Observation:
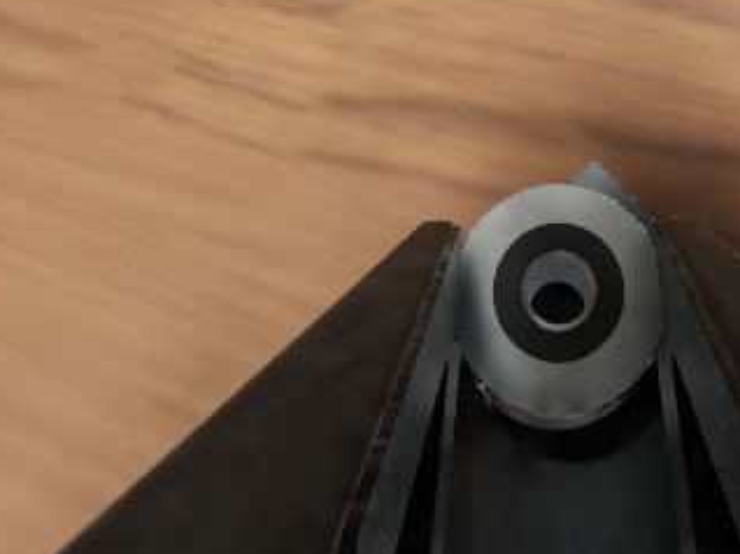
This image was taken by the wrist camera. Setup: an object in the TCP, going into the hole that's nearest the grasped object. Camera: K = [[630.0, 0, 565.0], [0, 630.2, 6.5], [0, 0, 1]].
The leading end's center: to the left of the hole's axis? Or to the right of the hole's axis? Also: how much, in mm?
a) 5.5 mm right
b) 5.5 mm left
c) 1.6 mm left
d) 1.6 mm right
c
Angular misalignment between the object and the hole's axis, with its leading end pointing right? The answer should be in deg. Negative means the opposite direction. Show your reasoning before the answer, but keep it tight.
Leading end at (557, 312)
10 mm back along its center line: (558, 295)
If it were straight, that would be at (551, 289)
The difference has a component of 5.3 px right
At about 7.09 px/mm, that's 5.3 / 7.09 = 0.7 mm
Its top leans asin(0.7 / 10) = 4° that way, so its leading end points left
=> -4
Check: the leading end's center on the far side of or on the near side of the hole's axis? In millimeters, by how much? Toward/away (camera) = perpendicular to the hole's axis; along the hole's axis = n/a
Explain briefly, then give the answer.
Leading end at (557, 312), hole at (574, 342)
Gap along the axis ≈ 6.5 mm
Pushed straight in, it lands at (560, 326)
Its miss has a component of 19.0 px to the far side
Scale that way ≈ 6.71 px/mm
Offset = 19.0 / 6.71 = 2.8 mm
=> 2.8 mm to the far side
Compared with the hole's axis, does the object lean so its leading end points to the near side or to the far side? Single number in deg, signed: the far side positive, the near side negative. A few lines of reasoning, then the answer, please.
Leading end at (557, 312)
10 mm back along its center line: (558, 295)
If it were straight, that would be at (551, 289)
The difference has a component of 8.1 px to the near side
At about 7.22 px/mm, that's 8.1 / 7.22 = 1.1 mm
Its top leans asin(1.1 / 10) = 6° that way, so its leading end points to the far side
=> +6
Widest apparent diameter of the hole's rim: 217 px
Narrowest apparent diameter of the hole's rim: 197 px
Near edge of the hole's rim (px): (601, 458)
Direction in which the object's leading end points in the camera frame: [-0.03, 0.62, 0.78]
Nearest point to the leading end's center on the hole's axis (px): (571, 329)
